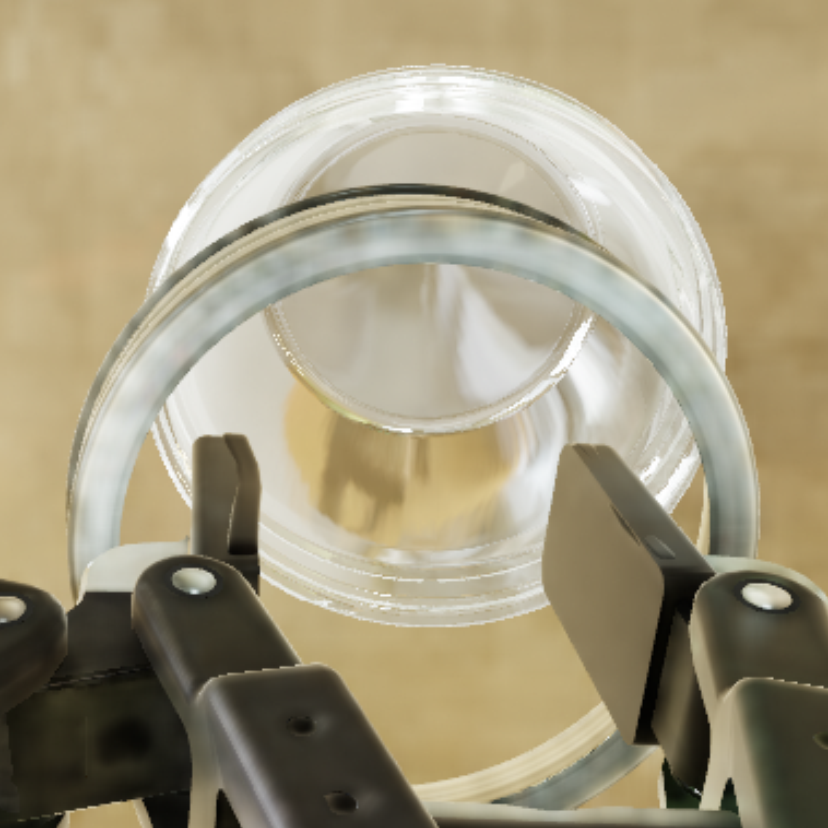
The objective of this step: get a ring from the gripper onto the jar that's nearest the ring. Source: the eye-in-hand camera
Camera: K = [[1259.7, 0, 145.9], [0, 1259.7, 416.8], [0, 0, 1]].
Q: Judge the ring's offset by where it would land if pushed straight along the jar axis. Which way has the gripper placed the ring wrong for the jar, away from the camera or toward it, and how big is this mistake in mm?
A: Away from the camera, 12.6 mm.
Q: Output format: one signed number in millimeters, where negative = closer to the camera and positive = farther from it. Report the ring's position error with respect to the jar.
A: 12.6
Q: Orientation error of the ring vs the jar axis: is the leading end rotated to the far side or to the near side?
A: Far side
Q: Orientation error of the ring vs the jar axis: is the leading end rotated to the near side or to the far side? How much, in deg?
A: 5.6° to the far side
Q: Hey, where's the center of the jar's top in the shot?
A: (419, 380)
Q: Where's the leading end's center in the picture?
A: (389, 510)
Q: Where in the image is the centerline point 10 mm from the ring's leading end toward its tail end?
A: (402, 536)
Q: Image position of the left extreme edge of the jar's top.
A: (141, 359)
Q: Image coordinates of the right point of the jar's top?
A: (723, 403)
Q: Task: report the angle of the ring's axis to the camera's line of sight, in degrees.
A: 21.9
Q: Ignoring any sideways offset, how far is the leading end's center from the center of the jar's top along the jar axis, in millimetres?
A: 18.7 mm
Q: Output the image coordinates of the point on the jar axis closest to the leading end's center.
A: (416, 425)
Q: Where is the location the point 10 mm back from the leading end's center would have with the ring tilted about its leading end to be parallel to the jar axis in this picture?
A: (385, 542)
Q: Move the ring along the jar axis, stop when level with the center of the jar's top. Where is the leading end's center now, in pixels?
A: (394, 458)
